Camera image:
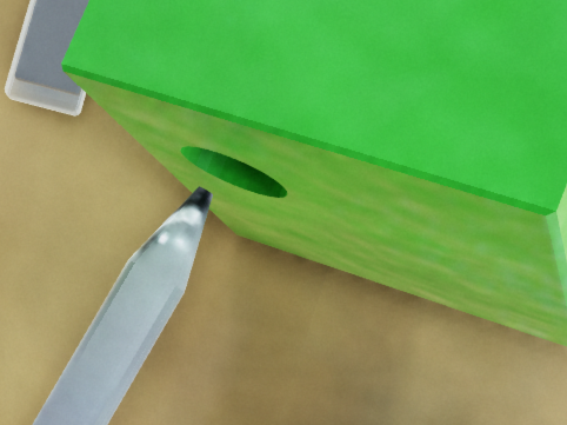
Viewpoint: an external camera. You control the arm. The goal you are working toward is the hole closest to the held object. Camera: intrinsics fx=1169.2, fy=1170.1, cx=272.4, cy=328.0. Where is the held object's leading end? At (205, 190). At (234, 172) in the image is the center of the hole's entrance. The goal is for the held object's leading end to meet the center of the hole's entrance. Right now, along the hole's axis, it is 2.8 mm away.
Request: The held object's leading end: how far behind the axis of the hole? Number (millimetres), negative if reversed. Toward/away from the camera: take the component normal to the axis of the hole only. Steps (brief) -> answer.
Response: Leading end at (205, 190), hole at (234, 172)
Gap along the axis ≈ 2.8 mm
Pushed straight in, it lands at (214, 169)
Its miss has a component of 5.0 px away from the viewer
Scale that way ≈ 1.76 px/mm
Offset = 5.0 / 1.76 = 2.8 mm
Answer: 2.8
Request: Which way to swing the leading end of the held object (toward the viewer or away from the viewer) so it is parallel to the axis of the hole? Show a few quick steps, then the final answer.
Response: If it were straight, the held object would be seen about 79° from end-on
It's seen about 84° from end-on
Its tail end leans 84 - 79 = 5° away from the viewer, so its leading end points toward the viewer
Answer: Away
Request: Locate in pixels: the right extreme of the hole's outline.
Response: (287, 195)
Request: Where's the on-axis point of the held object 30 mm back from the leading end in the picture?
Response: (82, 406)
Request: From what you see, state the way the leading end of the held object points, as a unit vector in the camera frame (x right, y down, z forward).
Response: [0.49, -0.87, 0.03]
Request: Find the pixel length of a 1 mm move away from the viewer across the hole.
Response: 1.8
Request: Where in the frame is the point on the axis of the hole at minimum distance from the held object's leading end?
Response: (225, 193)
